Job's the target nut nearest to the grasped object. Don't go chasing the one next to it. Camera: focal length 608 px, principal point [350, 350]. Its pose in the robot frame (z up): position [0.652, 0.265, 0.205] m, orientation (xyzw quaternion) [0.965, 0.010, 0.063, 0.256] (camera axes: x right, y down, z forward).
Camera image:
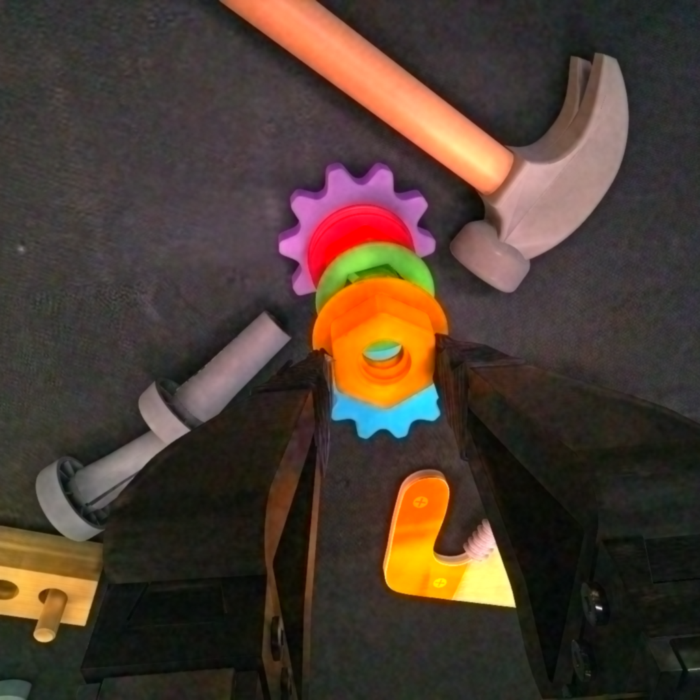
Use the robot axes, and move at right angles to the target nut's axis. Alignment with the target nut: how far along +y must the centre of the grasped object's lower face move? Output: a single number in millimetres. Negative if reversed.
0.0

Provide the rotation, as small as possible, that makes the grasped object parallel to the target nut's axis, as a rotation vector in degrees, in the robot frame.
[-1, 4, 0]

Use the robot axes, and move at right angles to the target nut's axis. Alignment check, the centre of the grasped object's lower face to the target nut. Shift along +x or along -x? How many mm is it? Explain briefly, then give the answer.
Move right ≈ 2.3 mm, along [0.93, 0.36, 0.00]
Move to the far side ≈ 0.9 mm, along [0.36, -0.93, 0.00]
x: 2.3 × 0.93 + 0.9 × 0.36 = 2.5 mm
Answer: +x, 2.5 mm

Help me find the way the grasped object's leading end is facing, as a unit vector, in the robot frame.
[0.07, 0.03, -1.00]

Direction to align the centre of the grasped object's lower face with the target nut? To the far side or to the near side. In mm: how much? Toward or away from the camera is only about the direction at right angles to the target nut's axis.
Far side, 0.9 mm

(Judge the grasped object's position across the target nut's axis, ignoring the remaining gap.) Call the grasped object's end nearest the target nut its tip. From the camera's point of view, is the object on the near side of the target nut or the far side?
The near side.

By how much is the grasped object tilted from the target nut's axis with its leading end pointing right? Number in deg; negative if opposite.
4

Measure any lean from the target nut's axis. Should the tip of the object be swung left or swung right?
It should be swung left.

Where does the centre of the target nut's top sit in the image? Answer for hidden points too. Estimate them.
[376, 300]

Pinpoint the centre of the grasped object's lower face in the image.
[380, 337]

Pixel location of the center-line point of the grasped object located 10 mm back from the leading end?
[383, 358]

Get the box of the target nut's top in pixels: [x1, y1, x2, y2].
[316, 243, 435, 353]

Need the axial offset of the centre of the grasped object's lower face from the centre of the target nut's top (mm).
22.2 mm

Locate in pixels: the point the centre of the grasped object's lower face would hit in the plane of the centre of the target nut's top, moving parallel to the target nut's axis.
[367, 300]

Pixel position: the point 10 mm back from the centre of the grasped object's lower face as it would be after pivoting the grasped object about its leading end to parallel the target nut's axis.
[386, 357]

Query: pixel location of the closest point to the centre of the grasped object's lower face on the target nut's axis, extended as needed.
[389, 337]
